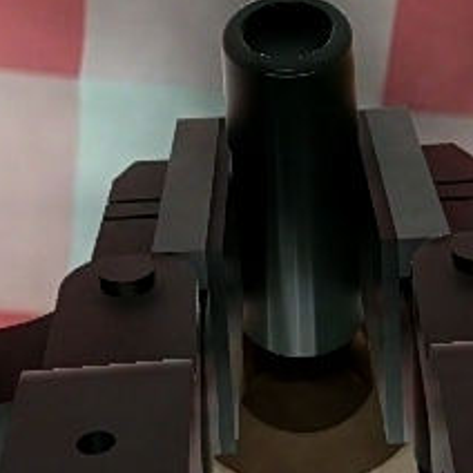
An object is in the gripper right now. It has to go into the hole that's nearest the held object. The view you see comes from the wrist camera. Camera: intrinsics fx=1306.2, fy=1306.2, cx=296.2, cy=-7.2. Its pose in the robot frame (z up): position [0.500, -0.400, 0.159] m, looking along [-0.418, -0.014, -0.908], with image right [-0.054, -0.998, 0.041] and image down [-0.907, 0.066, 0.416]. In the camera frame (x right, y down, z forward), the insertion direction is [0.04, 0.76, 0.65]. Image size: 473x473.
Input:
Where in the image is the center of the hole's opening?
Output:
x=304, y=368
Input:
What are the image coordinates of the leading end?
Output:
x=302, y=306
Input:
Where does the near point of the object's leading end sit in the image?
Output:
x=305, y=359
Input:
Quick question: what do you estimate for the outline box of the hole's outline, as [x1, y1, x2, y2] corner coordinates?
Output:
[232, 308, 375, 433]
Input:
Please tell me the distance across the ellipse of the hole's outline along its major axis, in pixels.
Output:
143
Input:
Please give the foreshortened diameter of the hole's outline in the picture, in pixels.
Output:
124
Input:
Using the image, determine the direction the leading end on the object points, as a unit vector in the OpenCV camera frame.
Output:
[0.04, 0.81, 0.59]
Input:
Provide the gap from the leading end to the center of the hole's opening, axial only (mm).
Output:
6.4
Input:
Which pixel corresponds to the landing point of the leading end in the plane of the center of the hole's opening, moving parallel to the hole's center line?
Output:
x=304, y=336
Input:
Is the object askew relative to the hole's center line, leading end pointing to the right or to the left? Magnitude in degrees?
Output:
0.3 degrees left
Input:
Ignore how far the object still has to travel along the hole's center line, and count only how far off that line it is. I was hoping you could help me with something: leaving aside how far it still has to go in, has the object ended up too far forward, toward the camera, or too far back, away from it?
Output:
back
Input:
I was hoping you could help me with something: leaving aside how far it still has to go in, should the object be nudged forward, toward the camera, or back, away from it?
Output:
forward
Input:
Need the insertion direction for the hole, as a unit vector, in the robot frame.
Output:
[-0.96, 0.00, -0.27]
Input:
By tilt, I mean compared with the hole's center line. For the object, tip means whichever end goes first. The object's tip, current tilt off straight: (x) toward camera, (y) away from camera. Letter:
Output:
x
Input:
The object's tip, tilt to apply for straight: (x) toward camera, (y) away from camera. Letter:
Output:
y
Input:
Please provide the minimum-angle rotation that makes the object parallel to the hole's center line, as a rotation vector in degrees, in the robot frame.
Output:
[0, -4, 0]
